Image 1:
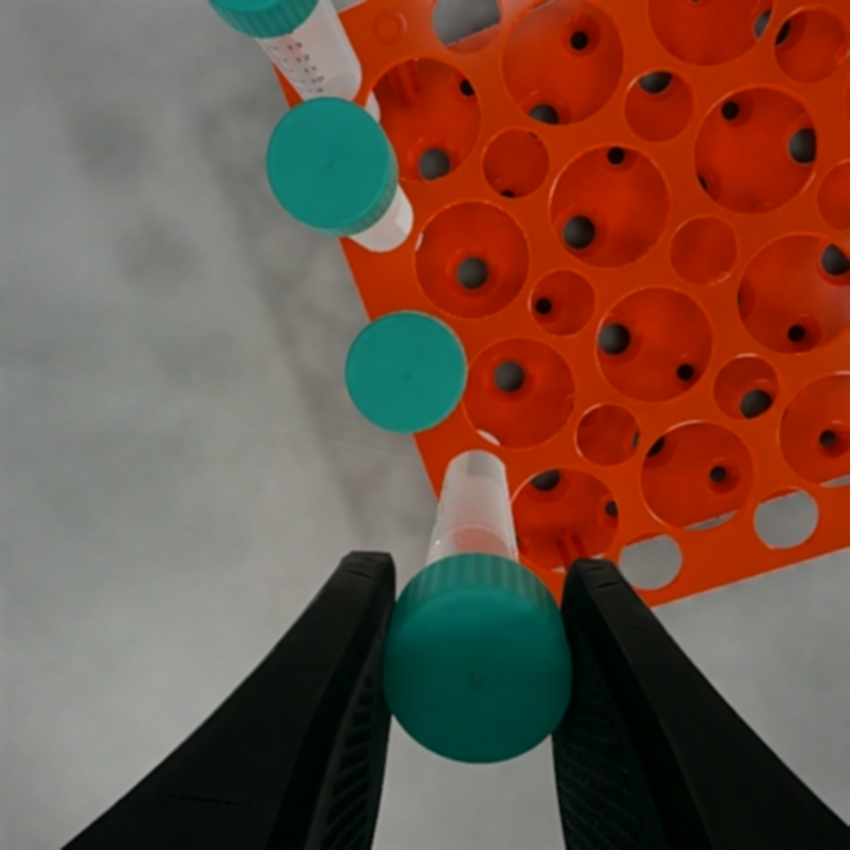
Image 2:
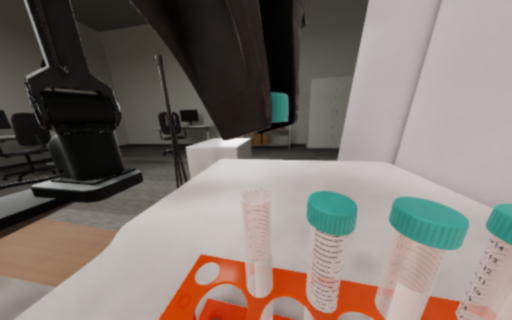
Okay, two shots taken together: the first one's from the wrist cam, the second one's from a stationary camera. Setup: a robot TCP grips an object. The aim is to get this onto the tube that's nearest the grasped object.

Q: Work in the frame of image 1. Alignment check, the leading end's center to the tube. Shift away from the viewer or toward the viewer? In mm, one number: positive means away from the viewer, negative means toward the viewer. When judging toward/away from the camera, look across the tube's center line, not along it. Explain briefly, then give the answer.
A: Image 1: leading end at x=476, y=634, tube at x=472, y=566
Image 2: leading end at x=263, y=122, tube at x=256, y=196
Let g be the gap along the axis, d the offset away from image 1's camera, and s the offset to the right in image 1
s ≈ 0.7 mm
In image 1 it looks 8.2 mm out along the axis: 0.36 g + 0.93 d - 0.01 s = 8.2
In image 2 it looks 31.5 mm out along the axis: 0.87 g + 0.27 d - 0.41 s = 31.5
Solving: g = 38.4 mm, d = -6.0 mm
Final answer: 6.0
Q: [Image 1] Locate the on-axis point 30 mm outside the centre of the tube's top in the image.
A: x=471, y=645
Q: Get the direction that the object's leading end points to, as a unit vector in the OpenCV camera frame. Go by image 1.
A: [0.08, -0.16, 0.98]
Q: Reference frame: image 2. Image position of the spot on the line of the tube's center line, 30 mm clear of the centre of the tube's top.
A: x=254, y=139
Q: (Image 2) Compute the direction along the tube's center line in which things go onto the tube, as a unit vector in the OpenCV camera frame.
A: [0.03, 0.96, 0.27]
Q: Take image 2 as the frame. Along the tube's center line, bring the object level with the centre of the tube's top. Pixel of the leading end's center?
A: x=264, y=199
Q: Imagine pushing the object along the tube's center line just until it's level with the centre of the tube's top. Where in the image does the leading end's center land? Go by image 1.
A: x=476, y=535
